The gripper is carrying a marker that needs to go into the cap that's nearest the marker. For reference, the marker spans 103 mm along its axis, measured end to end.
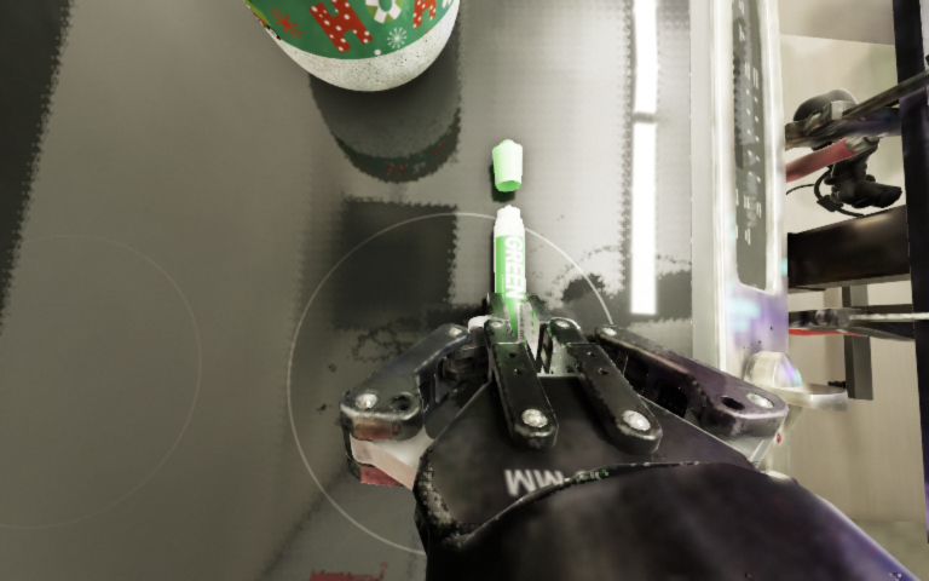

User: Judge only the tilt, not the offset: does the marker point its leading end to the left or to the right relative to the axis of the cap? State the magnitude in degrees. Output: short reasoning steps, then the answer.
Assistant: Leading end at [508, 205]
50 mm back along its center line: [509, 286]
If it were straight, that would be at [511, 286]
The difference has a component of 1.5 px to the left
At about 1.69 px/mm, that's 1.5 / 1.69 = 0.9 mm
Its rear end leans asin(0.9 / 50) = 1° that way, so its leading end points to the right
=> Right, 1°
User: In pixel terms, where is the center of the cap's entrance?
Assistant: [508, 186]
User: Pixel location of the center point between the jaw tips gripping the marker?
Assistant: [510, 309]
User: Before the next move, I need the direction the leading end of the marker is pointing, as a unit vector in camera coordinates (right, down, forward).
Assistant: [0.00, -0.99, 0.11]
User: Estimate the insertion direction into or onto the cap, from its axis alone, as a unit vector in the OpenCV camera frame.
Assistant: [-0.02, -1.00, 0.10]
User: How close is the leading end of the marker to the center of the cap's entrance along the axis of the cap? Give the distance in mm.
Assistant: 13.4 mm
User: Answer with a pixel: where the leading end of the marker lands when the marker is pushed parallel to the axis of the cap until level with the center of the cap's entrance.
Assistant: [507, 184]
